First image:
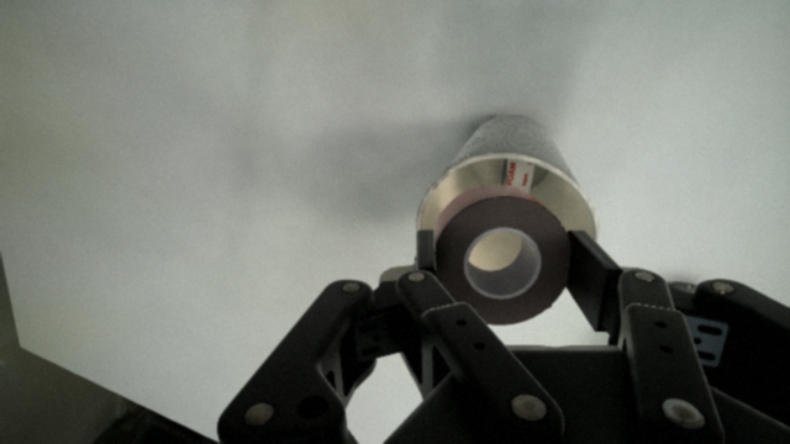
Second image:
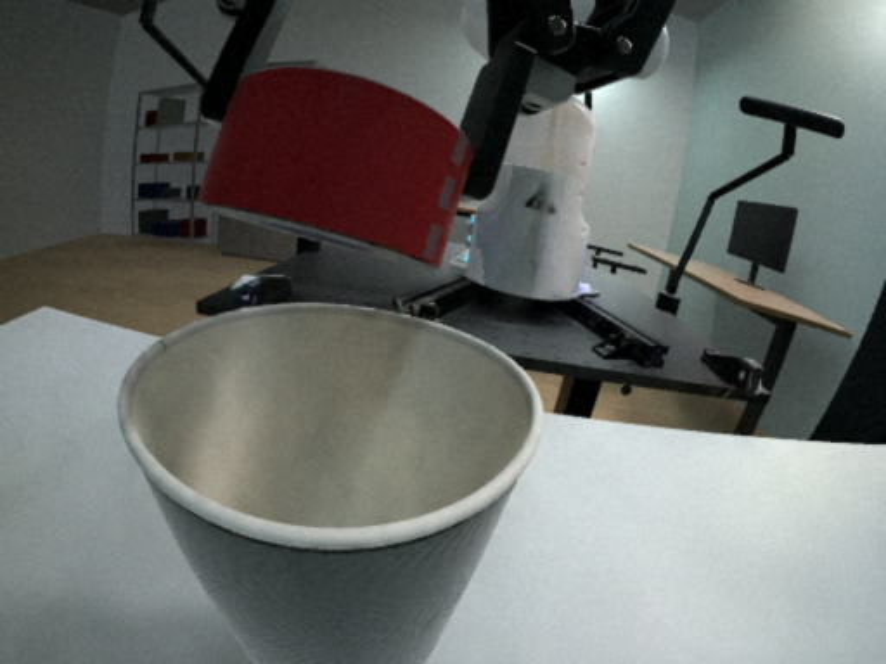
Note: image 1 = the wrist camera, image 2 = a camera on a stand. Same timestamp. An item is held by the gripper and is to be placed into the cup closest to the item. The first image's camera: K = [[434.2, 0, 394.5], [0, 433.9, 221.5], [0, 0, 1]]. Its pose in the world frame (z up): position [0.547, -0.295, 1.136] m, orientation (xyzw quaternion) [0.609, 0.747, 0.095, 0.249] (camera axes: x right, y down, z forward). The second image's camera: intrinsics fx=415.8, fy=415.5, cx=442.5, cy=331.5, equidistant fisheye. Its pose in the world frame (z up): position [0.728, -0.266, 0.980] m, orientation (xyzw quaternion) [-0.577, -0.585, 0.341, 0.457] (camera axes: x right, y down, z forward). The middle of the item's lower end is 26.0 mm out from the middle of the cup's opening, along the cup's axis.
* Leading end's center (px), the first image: x=492, y=243
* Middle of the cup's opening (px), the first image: x=502, y=237
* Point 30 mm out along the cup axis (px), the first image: x=499, y=269
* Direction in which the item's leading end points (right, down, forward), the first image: [0.06, -0.26, 0.96]
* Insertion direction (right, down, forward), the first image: [0.26, -0.44, 0.86]
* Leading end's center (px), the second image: x=318, y=237
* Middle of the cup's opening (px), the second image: x=331, y=373
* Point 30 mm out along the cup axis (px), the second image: x=340, y=226
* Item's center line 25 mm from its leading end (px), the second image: x=353, y=127
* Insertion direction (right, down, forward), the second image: [-0.14, 0.93, 0.35]
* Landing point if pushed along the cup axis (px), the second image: x=313, y=351
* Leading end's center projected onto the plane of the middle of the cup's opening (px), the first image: x=495, y=218

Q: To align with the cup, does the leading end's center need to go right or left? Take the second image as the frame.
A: Right

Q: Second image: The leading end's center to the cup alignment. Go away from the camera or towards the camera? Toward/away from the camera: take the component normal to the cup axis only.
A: Towards

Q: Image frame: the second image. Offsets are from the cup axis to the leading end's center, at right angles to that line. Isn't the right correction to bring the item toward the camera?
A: Yes

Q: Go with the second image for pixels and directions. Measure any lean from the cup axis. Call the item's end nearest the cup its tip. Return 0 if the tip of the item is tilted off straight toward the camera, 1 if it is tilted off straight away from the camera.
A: 0

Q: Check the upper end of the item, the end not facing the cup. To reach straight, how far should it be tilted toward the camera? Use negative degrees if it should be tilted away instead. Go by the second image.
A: 12°

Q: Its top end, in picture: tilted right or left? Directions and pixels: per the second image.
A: right
